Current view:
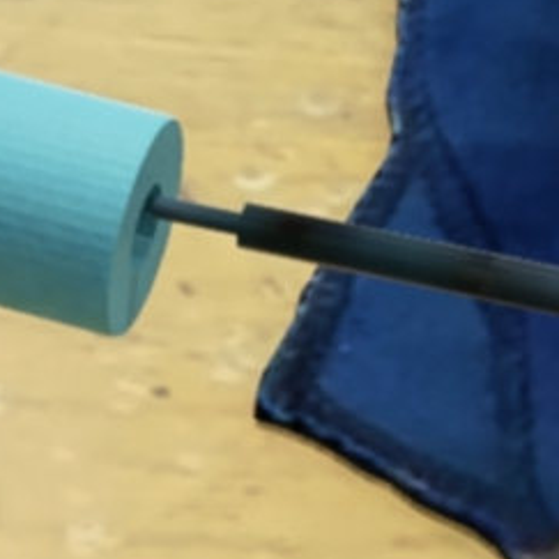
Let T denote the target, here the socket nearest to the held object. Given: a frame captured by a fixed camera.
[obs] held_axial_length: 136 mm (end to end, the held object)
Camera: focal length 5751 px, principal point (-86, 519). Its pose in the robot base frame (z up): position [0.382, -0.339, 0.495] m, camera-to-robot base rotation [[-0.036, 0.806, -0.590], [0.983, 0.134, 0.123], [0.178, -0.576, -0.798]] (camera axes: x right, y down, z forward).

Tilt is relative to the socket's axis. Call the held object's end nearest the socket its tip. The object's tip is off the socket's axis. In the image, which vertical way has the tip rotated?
Down
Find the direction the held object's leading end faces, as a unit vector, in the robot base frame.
[-0.28, -0.93, -0.25]
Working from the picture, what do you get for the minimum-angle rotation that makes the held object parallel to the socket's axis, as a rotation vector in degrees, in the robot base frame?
[-2, 1, -2]
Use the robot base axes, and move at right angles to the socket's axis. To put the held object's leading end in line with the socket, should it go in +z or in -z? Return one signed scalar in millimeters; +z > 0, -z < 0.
-5
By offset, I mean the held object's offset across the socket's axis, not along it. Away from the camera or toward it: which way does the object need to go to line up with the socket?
away
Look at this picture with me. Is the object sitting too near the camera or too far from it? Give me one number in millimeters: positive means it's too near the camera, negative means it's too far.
+5 mm
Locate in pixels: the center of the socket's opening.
(146, 228)
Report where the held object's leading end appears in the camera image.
(155, 207)
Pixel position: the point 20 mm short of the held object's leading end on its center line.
(346, 245)
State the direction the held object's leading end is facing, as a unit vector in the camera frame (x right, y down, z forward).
[-0.95, -0.20, 0.25]
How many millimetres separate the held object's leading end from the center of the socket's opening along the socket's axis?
2 mm
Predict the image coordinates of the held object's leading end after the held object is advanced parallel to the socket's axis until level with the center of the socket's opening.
(141, 203)
